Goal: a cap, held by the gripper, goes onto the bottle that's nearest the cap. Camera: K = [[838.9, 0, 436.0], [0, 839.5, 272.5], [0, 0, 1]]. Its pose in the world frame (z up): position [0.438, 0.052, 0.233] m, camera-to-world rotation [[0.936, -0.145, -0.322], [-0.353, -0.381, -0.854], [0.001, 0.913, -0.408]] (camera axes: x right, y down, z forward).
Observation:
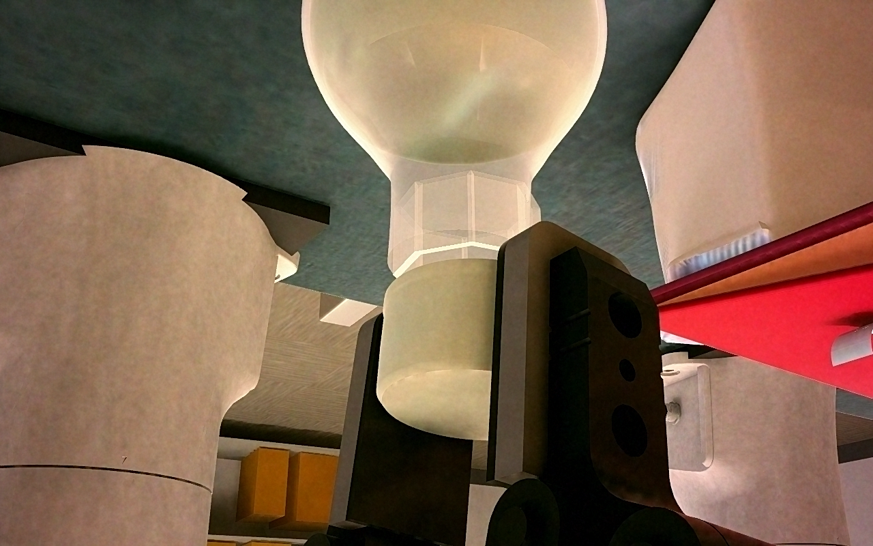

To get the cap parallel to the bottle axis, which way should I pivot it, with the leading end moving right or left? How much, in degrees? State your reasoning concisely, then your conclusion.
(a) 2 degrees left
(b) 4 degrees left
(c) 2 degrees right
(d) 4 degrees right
Leading end at [481, 309]
10 mm back along its center line: [478, 366]
If it were straight, that would be at [482, 368]
The difference has a component of 4.6 px left
At about 6.39 px/mm, that's 4.6 / 6.39 = 0.7 mm
Its rear end leans asin(0.7 / 10) = 4° that way, so its leading end points right
So: b
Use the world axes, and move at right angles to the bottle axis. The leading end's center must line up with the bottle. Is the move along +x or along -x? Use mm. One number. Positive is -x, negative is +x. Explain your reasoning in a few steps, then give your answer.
Move right ≈ -2.0 mm, along [0.95, -0.31, 0.00]
Move farther from the camera ≈ 6.8 mm, along [-0.31, -0.95, 0.00]
x: -2.0 × 0.95 + 6.8 × -0.31 = -4.0 mm
So: +4.0
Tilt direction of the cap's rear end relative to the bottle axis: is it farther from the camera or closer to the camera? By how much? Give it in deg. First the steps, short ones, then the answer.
Leading end at [481, 309]
10 mm back along its center line: [478, 366]
If it were straight, that would be at [482, 368]
The difference has a component of 2.2 px closer to the camera
At about 1.95 px/mm, that's 2.2 / 1.95 = 1.1 mm
Its rear end leans asin(1.1 / 10) = 6° that way, so its leading end points farther from the camera
So: closer, 6 degrees
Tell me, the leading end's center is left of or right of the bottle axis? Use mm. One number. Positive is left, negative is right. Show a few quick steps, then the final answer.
Leading end at [481, 309], bottle at [468, 275]
Gap along the axis ≈ 9.2 mm
Pushed straight on, it lands at [480, 258]
Its miss has a component of 11.8 px right
Scale that way ≈ 5.88 px/mm
Offset = 11.8 / 5.88 = 2.0 mm
So: -2.0
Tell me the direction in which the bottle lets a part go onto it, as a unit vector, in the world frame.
[0.00, 0.00, -1.00]
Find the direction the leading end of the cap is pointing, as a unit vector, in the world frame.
[0.03, -0.13, -0.99]
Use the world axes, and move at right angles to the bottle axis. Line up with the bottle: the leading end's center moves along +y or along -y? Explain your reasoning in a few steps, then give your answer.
Move right ≈ -2.0 mm, along [0.95, -0.31, 0.00]
Move farther from the camera ≈ 6.8 mm, along [-0.31, -0.95, 0.00]
y: -2.0 × -0.31 + 6.8 × -0.95 = -5.8 mm
So: -y
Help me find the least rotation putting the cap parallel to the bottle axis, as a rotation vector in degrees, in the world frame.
[8, 2, 0]
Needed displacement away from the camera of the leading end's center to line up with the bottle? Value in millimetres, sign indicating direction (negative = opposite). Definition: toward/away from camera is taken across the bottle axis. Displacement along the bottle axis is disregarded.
+6.8
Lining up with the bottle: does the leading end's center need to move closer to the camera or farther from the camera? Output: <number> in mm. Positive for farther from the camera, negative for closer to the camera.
+6.8
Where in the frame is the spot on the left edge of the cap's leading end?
[384, 305]
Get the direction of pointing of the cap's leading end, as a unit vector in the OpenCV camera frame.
[0.08, -0.86, 0.50]
